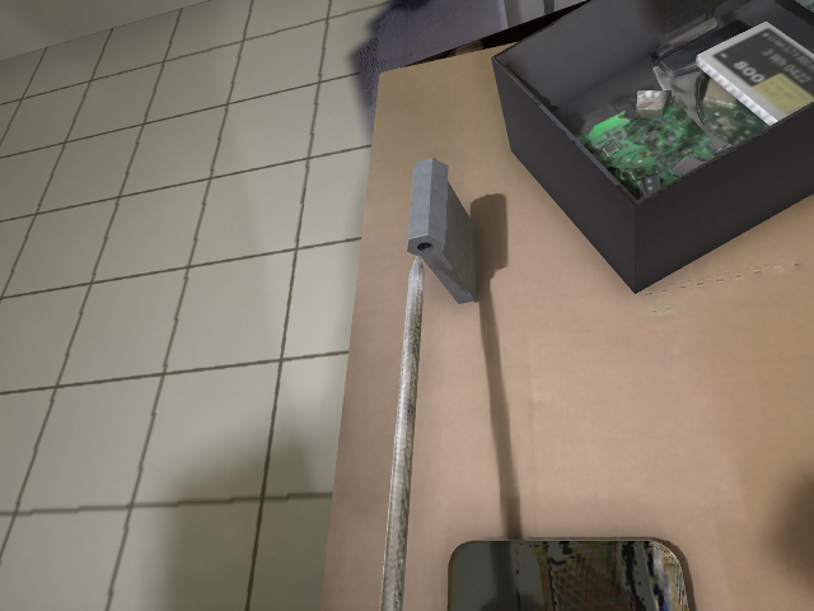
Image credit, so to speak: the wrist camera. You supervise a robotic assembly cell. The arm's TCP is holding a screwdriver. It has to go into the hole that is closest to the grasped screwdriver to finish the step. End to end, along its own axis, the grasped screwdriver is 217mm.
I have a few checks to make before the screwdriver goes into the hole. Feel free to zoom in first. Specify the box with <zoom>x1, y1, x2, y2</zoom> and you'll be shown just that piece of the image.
<zoom>360, 220, 490, 350</zoom>
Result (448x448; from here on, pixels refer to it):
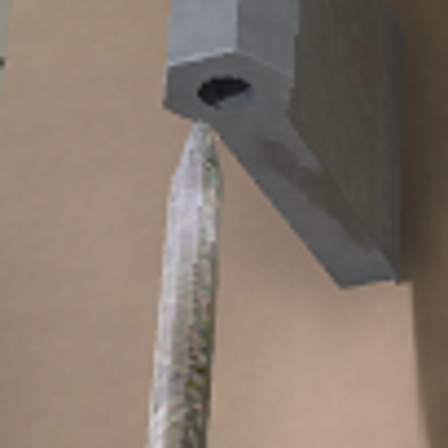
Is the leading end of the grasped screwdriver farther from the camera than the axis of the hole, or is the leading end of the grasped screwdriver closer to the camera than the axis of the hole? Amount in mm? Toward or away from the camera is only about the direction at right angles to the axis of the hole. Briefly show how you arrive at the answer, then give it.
Leading end at (201, 127), hole at (227, 93)
Gap along the axis ≈ 4.4 mm
Pushed straight in, it lands at (203, 93)
Its miss has a component of 1.1 px farther from the camera
Scale that way ≈ 5.55 px/mm
Offset = 1.1 / 5.55 = 0.2 mm
=> Farther, 0.2 mm
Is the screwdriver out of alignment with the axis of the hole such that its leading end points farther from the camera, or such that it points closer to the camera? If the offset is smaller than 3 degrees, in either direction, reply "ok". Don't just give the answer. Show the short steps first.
If it were straight, the screwdriver would be seen about 55° from end-on
It's seen about 46° from end-on
Its tail end leans 55 - 46 = 9° closer to the camera, so its leading end points farther from the camera
=> Farther
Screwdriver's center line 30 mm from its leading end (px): (185, 352)
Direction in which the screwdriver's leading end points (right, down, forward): [0.06, -0.77, 0.64]
